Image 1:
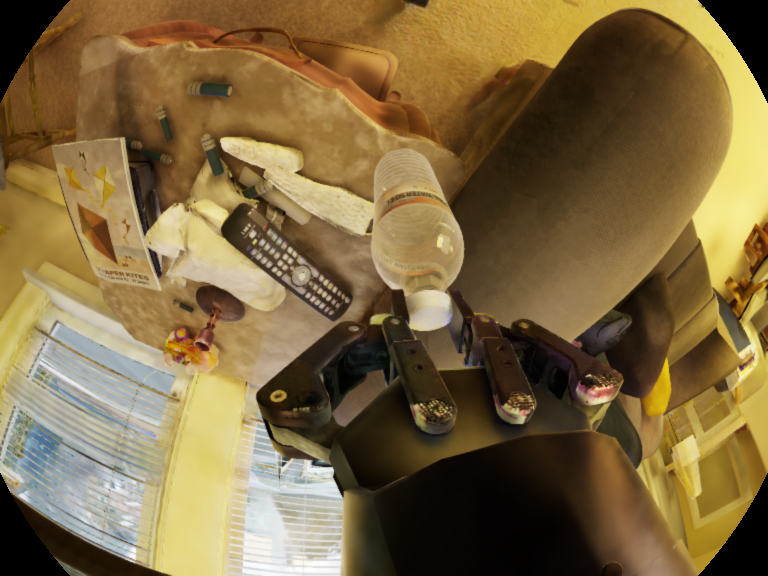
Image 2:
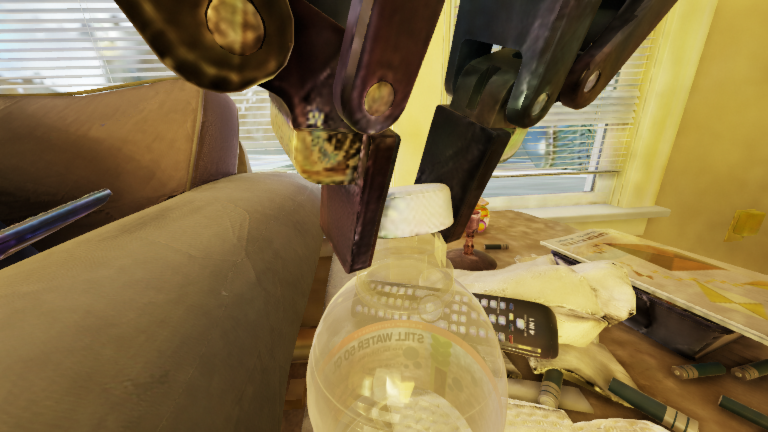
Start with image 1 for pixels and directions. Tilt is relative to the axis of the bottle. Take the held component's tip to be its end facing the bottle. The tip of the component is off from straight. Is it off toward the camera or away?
toward
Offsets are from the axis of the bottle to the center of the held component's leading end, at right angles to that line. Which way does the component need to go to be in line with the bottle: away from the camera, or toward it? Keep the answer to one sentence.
It needs to go toward the camera.
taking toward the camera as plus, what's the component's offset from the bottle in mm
-2 mm
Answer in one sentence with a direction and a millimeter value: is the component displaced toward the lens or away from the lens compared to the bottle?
It is displaced 2 mm away from the lens.
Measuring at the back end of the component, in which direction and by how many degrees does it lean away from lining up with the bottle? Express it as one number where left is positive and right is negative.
+2°
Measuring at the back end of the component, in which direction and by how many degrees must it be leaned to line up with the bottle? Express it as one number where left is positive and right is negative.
-2°
